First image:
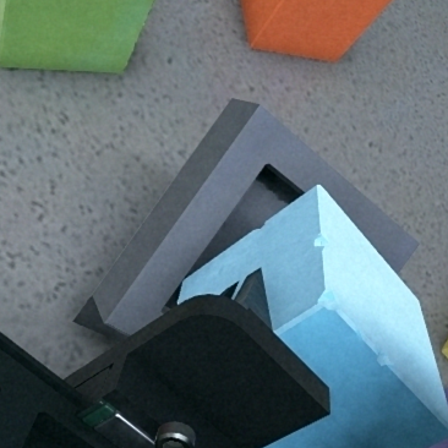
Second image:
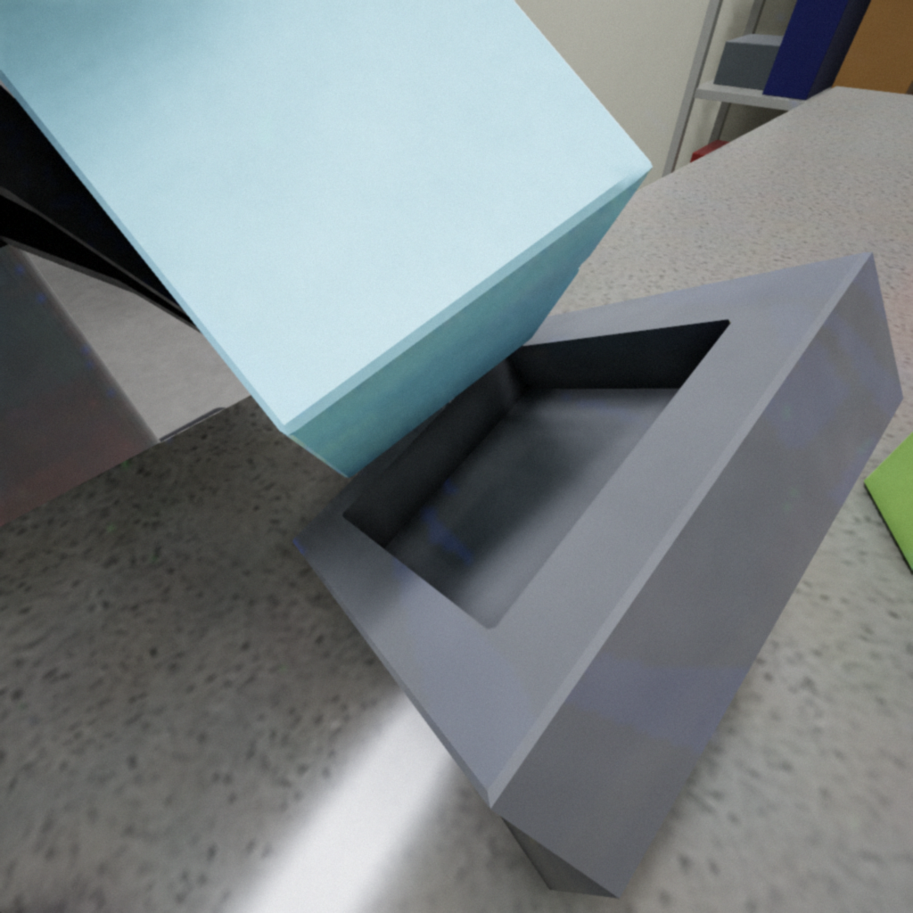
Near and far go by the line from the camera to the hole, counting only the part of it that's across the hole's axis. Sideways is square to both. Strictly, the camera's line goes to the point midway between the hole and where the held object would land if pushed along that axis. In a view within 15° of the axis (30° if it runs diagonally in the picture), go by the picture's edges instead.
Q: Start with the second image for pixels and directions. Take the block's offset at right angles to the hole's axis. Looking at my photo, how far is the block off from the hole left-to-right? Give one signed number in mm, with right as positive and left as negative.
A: +1.5 mm
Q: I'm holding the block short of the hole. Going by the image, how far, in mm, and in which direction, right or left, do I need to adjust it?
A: 1.5 mm, left
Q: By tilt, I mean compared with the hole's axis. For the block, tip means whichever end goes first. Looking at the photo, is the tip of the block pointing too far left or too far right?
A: It's pointing too far right.
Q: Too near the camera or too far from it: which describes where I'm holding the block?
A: Too near the camera.
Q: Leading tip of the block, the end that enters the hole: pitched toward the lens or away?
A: Toward the lens
